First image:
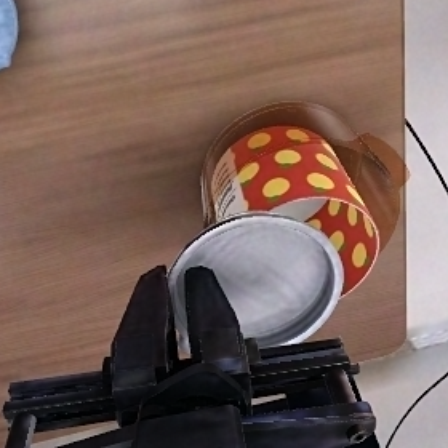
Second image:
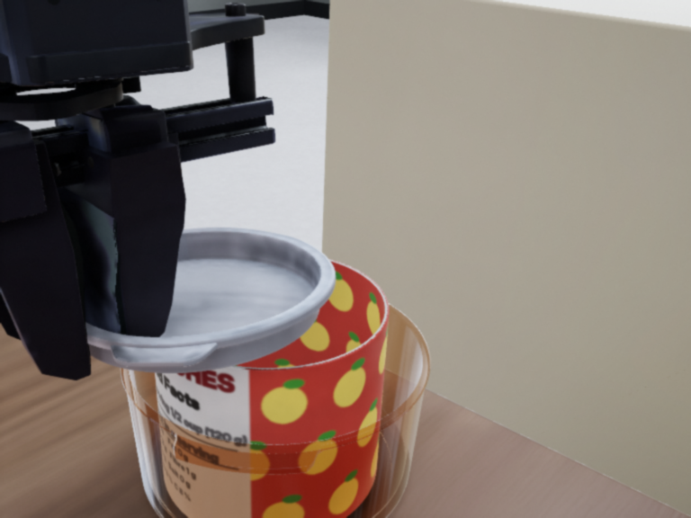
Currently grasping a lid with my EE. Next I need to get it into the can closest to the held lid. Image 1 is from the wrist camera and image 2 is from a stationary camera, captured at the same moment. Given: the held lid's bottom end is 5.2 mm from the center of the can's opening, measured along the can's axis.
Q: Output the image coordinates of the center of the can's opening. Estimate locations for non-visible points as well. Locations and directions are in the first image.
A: (304, 259)

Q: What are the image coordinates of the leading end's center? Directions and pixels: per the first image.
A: (251, 275)

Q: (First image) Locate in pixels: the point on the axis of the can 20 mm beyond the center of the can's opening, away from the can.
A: (318, 298)

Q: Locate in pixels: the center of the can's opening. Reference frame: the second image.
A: (271, 302)

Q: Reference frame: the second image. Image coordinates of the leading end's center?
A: (197, 310)

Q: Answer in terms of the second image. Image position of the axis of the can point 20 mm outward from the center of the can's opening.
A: (271, 232)

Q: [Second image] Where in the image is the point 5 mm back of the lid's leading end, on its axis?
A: (195, 291)

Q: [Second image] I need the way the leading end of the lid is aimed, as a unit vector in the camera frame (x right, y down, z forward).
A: [0.01, 0.92, 0.39]

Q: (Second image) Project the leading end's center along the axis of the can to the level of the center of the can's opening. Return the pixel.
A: (198, 328)

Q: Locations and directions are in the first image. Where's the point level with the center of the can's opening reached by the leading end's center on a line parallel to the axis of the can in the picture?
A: (249, 265)

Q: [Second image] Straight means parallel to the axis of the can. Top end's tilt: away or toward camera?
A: away

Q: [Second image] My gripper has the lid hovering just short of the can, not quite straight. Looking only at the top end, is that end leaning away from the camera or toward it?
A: Away from the camera.

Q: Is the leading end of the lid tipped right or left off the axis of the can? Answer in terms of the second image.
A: Right

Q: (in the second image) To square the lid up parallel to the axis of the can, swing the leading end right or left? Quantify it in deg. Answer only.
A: Left, 3°

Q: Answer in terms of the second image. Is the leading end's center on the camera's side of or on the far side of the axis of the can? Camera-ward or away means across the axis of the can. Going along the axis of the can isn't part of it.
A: Camera's side

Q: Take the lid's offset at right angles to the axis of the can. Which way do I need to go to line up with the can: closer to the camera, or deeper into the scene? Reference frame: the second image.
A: Deeper into the scene.

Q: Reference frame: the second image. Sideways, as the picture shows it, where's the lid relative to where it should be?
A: Too far left

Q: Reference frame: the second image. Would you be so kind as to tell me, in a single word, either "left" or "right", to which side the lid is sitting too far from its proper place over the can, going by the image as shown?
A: left

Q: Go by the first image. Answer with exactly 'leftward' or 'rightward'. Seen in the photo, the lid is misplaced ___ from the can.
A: leftward

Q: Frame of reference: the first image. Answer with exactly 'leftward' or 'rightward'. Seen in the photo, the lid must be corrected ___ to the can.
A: rightward
